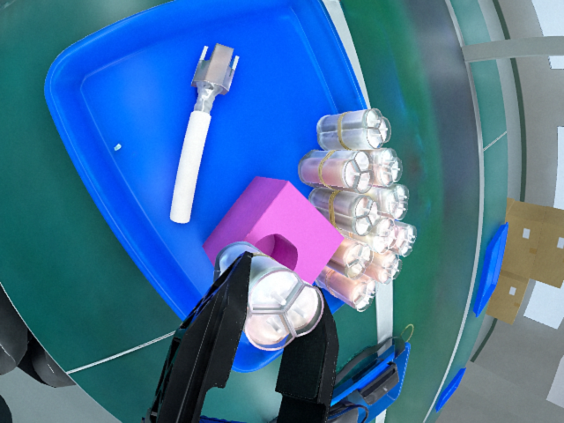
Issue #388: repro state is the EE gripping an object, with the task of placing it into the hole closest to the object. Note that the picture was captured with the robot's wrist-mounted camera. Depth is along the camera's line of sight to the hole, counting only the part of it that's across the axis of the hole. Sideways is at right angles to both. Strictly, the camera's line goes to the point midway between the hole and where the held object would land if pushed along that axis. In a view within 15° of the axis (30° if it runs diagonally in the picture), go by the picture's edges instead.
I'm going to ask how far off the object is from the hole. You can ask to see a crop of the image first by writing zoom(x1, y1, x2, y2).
zoom(120, 190, 320, 390)
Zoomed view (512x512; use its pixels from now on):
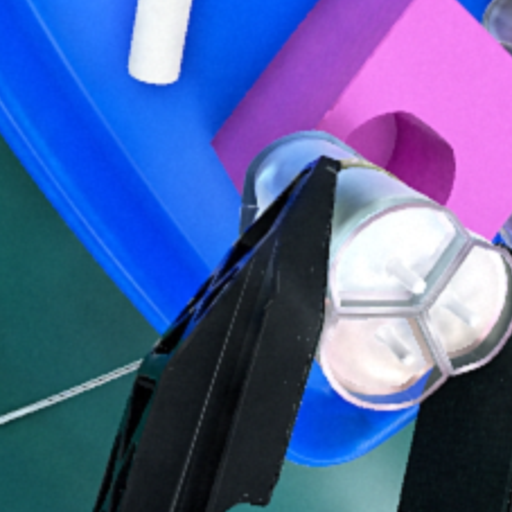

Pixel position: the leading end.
[312, 209]

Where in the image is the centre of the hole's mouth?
[392, 181]

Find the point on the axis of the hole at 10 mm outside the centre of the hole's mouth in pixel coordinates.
[410, 195]

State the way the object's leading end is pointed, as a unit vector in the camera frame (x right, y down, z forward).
[-0.40, -0.02, 0.92]

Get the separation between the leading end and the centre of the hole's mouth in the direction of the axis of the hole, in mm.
9.4 mm

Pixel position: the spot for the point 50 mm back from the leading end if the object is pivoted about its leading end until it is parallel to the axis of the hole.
[407, 318]

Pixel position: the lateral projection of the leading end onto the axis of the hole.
[409, 194]

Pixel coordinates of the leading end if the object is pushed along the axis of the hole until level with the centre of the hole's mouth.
[300, 194]

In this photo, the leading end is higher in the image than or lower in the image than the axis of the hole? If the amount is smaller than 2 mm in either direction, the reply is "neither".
lower

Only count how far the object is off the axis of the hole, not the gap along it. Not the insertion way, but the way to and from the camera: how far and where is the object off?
17.4 mm too close to the camera

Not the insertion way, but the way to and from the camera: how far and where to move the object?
17.4 mm farther from the camera

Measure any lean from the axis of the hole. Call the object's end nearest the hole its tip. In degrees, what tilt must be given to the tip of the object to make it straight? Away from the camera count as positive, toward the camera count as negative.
-10°
